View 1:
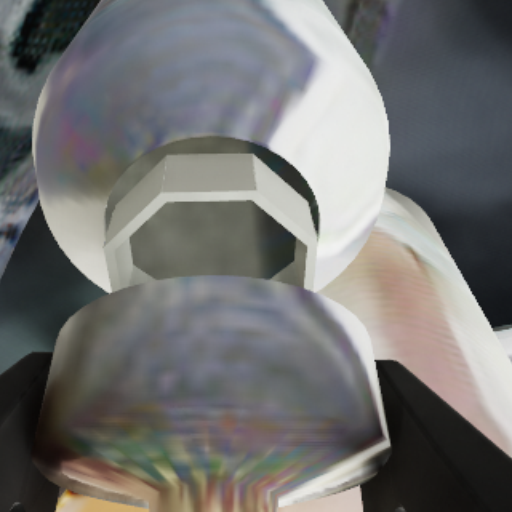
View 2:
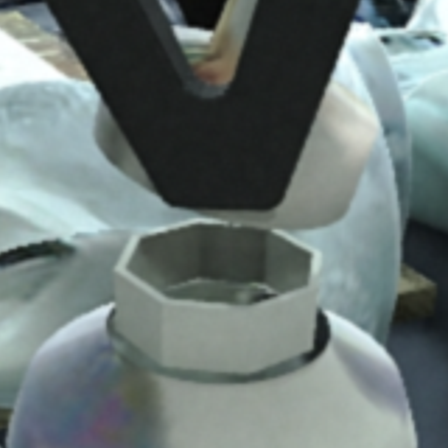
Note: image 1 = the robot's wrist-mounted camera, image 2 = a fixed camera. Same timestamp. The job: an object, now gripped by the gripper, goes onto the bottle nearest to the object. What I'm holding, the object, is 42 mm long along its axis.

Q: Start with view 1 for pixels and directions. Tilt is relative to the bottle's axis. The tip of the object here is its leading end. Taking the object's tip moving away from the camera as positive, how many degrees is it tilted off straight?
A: -14°
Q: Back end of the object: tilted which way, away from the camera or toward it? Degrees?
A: Away from the camera, 14°
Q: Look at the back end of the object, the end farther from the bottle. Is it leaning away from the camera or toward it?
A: Away
